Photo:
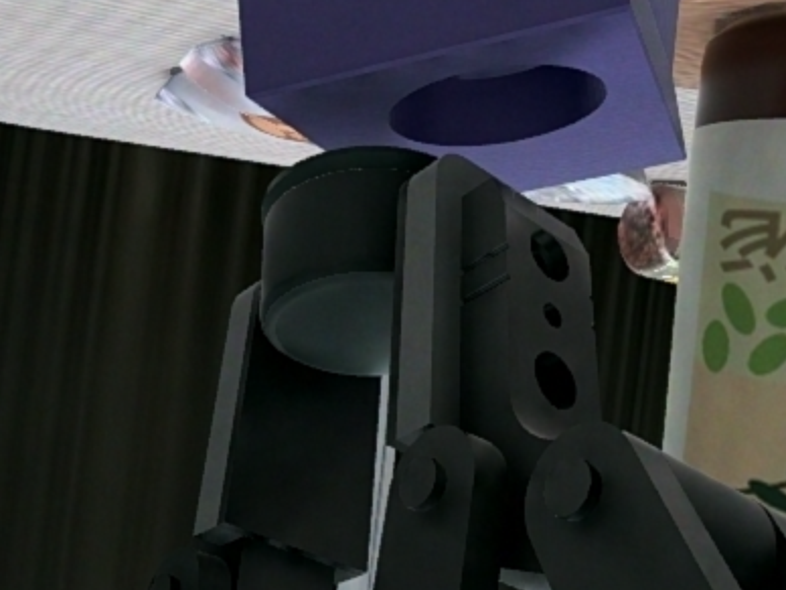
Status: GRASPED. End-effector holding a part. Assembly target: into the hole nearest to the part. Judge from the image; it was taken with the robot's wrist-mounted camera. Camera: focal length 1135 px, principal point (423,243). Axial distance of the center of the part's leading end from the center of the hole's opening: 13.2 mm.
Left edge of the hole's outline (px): (388,122)
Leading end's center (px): (372,212)
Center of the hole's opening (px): (497,109)
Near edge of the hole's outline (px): (499,66)
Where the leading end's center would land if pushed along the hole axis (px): (363,120)
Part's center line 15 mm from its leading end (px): (373,310)
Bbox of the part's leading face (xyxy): [261, 145, 482, 269]
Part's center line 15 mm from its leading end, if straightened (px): (384,322)
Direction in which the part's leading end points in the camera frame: [-0.03, -0.84, 0.54]
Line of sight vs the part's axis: 56.0 degrees
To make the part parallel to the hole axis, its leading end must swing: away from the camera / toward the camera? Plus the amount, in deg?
Toward, 18.7 degrees
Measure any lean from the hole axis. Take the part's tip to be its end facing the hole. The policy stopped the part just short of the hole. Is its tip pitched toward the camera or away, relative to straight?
Its tip is pitched away from the camera.
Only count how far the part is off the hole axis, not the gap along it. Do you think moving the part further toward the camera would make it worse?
Yes
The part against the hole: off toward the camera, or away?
toward the camera
